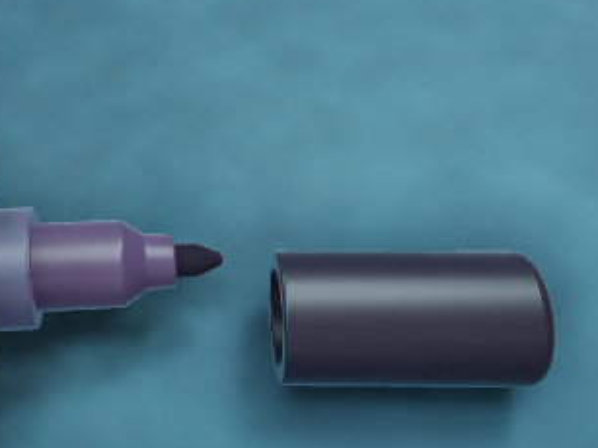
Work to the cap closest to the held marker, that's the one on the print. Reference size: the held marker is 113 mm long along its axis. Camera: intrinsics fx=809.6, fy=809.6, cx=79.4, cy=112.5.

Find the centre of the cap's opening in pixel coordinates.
(276,316)
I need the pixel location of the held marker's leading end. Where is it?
(222,258)
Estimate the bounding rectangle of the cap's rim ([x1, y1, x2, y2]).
[270, 269, 282, 365]
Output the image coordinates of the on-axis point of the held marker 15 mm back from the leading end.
(112,263)
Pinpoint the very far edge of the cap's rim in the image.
(270,315)
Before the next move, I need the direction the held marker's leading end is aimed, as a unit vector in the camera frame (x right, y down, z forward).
[1.00, -0.06, -0.06]
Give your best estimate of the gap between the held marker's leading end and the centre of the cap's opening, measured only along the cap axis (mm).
6.9 mm
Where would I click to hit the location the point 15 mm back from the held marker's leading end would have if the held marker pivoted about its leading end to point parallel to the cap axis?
(112,258)
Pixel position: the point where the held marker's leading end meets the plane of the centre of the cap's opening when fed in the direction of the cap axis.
(274,258)
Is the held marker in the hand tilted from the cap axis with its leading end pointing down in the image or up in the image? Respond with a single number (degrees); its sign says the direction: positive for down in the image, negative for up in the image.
-3
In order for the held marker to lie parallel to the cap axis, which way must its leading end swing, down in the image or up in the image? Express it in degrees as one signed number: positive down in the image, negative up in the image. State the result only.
+3
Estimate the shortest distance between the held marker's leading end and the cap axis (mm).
7.8 mm
